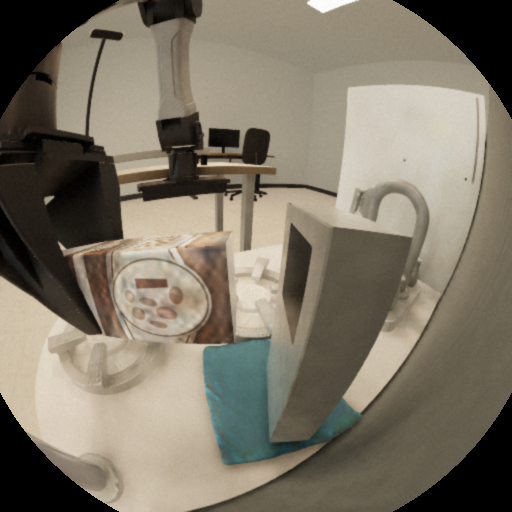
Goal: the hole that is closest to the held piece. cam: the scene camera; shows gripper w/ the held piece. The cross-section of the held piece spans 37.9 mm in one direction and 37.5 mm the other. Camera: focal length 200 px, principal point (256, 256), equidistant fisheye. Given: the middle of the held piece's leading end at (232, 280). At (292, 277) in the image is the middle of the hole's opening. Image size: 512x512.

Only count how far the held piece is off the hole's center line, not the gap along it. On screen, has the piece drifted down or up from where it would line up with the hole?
Down
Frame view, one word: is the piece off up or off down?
down
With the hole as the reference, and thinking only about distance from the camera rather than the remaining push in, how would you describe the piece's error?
Further from the camera than the target
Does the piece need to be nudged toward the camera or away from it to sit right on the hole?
Toward it
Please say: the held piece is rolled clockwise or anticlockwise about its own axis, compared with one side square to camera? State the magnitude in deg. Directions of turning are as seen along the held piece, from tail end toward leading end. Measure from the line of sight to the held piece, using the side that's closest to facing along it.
Clockwise, 20 degrees
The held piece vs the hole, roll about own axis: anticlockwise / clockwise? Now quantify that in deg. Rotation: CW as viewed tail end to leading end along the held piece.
Anticlockwise, 7 degrees
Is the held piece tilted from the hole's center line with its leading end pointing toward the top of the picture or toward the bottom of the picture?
Up
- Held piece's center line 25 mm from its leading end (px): (175, 282)
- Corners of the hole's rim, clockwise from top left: (290, 222), (312, 246), (292, 346), (282, 294)
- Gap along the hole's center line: 24.2 mm
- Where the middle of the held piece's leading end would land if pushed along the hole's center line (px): (290, 283)
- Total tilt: 7 degrees
